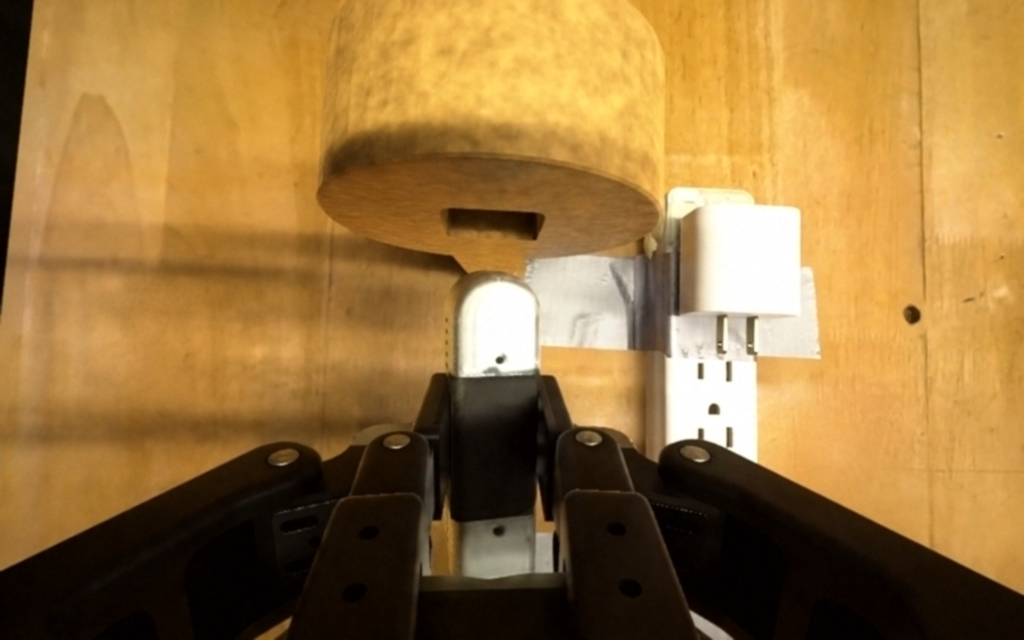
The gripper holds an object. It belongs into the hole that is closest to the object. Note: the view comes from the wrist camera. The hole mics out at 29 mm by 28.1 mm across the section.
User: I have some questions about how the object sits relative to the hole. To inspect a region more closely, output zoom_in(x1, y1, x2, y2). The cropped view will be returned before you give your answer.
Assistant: zoom_in(300, 40, 850, 590)
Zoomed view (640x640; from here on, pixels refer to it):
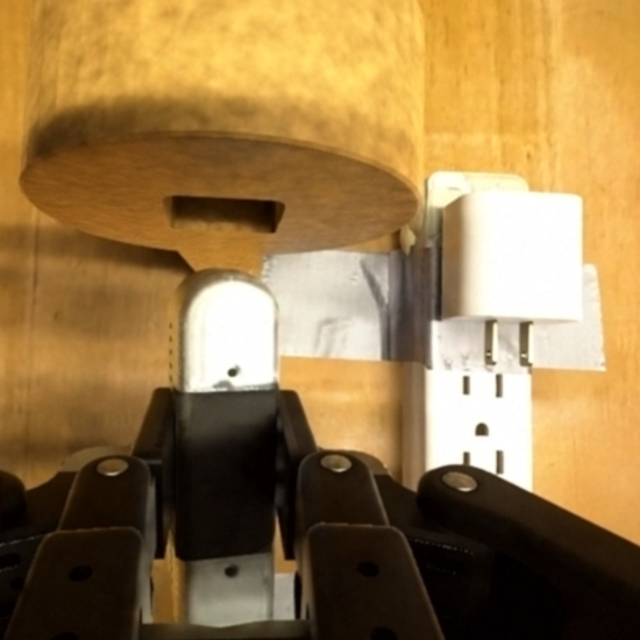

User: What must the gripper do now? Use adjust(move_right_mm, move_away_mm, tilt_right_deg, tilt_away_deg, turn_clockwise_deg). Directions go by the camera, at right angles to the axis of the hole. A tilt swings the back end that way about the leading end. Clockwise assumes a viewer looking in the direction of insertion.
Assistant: adjust(-0.1, 5.3, -2, -11, -10)

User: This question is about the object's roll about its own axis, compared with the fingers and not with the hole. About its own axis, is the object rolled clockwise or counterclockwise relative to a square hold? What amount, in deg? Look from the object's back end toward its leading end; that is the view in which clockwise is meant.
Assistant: 10° clockwise
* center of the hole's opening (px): (223, 216)
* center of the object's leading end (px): (222, 268)
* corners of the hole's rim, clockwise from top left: (159, 194), (289, 201), (274, 233), (171, 228)
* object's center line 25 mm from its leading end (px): (221, 374)
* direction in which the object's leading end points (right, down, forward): [0.01, -0.99, -0.11]
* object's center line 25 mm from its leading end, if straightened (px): (218, 376)
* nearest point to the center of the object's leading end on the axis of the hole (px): (221, 272)
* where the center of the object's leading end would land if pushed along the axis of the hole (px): (224, 210)
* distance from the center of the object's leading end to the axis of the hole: 5.3 mm
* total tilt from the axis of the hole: 11°
